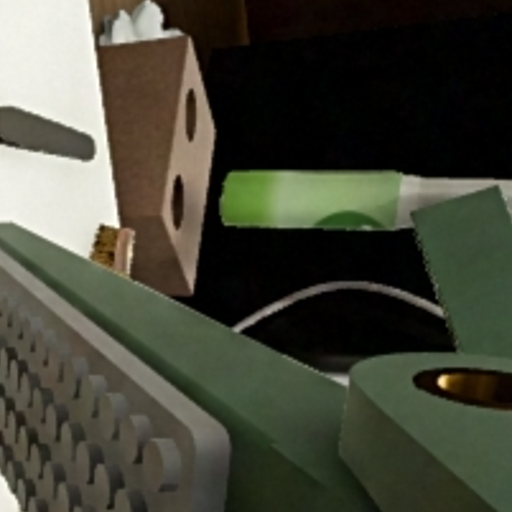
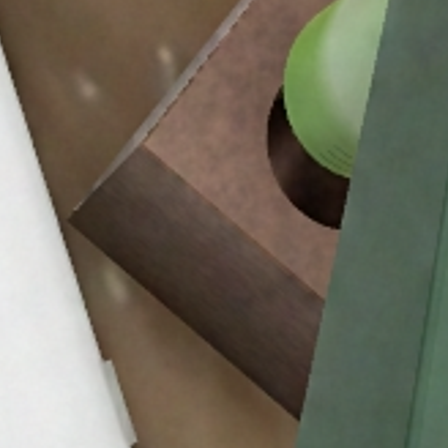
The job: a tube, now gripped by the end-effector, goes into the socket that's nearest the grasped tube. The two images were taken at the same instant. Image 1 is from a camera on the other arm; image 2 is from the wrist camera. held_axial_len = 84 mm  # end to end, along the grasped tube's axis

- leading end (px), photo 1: (225, 198)
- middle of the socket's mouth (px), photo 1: (177, 202)
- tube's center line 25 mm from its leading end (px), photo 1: (303, 200)
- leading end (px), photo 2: (364, 90)
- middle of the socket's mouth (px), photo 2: (354, 138)
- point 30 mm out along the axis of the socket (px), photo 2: (441, 74)
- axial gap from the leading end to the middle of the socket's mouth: 16.9 mm
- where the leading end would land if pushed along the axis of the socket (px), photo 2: (319, 125)
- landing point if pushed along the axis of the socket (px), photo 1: (175, 200)
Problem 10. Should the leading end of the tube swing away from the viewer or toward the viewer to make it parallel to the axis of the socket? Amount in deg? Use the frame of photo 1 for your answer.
0.5° toward
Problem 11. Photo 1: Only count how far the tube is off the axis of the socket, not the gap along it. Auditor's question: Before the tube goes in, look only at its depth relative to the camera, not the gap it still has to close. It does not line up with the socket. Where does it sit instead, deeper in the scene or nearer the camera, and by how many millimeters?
Nearer the camera, 4.3 mm
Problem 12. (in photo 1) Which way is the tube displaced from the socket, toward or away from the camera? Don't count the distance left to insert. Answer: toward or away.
toward
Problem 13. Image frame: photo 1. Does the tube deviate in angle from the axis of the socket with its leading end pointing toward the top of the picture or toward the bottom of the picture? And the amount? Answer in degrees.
3.8° up
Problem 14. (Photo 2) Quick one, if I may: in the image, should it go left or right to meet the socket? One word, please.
right
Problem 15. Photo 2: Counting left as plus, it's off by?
4.3 mm
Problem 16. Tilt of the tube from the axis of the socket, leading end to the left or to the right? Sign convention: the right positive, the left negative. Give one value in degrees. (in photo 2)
0.8
